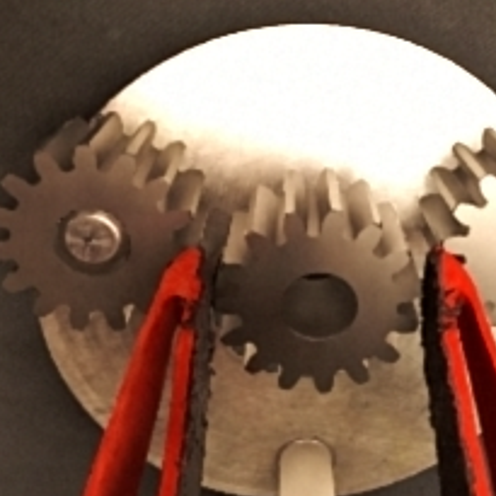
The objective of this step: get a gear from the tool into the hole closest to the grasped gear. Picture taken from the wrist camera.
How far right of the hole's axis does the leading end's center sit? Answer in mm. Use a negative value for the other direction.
2.5

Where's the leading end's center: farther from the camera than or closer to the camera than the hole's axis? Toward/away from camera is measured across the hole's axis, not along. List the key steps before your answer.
Leading end at (315, 251), hole at (309, 295)
Gap along the axis ≈ 11.0 mm
Pushed straight in, it lands at (312, 231)
Its miss has a component of 63.3 px closer to the camera
Scale that way ≈ 3.51 px/mm
Offset = 63.3 / 3.51 = 18.0 mm
So: Closer

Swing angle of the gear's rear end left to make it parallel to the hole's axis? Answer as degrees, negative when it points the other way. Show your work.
Leading end at (315, 251)
20 mm back along its center line: (318, 293)
If it were straight, that would be at (320, 293)
The difference has a component of 2.0 px left
At about 4.81 px/mm, that's 2.0 / 4.81 = 0.4 mm
Its rear end leans asin(0.4 / 20) = 1° that way, so its leading end points right
So: -1
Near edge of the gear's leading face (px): (306, 165)
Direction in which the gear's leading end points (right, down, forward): [-0.07, -0.36, 0.93]
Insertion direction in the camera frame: [-0.09, -0.36, 0.93]
